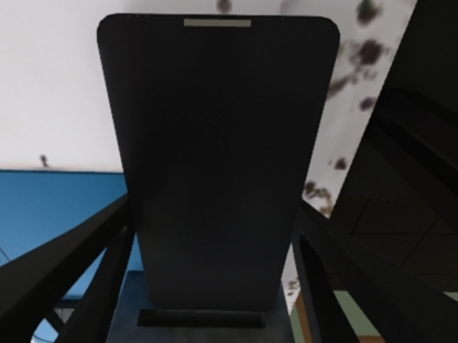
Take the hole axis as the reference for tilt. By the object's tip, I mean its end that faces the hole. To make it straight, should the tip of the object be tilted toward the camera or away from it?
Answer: The tip should be tilted 4.1° away from the camera.
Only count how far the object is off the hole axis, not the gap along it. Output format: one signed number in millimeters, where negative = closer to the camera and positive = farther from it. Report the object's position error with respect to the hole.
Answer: 7.1
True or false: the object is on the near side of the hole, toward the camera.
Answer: False
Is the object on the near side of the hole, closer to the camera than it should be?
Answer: No
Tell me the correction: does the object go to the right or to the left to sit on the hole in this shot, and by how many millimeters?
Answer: To the left, 5.9 millimeters
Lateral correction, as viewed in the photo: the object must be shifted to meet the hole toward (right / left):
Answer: Left
